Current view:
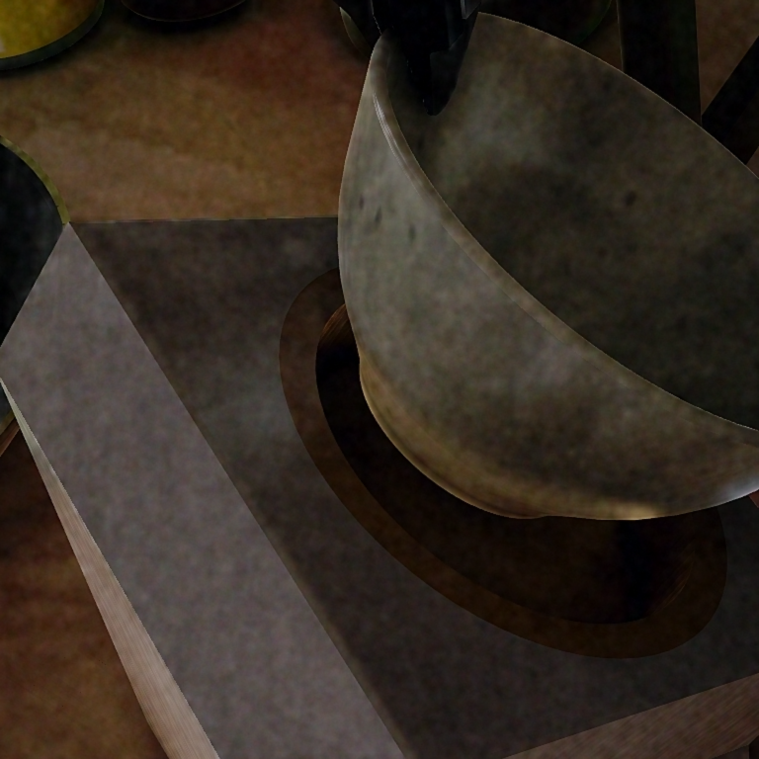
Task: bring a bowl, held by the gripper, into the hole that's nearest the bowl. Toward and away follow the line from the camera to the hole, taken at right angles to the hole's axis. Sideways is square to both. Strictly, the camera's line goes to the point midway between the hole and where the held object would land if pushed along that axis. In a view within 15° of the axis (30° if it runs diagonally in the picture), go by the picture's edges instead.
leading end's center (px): (466, 421)
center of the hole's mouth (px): (511, 444)
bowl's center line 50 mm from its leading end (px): (617, 239)
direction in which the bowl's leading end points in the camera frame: [-0.53, 0.67, 0.52]
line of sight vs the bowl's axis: 59°
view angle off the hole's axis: 56°
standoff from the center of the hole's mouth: 1.7 mm
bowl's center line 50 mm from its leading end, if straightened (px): (607, 239)
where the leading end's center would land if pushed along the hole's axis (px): (461, 427)

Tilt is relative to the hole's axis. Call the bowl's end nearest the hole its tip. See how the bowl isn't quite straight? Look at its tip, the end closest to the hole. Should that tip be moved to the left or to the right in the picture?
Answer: Right

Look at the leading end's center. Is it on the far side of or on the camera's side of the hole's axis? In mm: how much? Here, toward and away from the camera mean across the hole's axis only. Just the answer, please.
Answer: camera's side, 6.2 mm

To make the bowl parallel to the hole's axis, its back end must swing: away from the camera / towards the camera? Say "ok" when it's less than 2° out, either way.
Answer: towards

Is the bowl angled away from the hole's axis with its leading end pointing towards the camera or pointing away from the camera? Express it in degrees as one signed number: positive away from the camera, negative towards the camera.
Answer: -3

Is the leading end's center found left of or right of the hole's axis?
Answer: left

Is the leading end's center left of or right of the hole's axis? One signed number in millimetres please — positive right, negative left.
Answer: -9.7
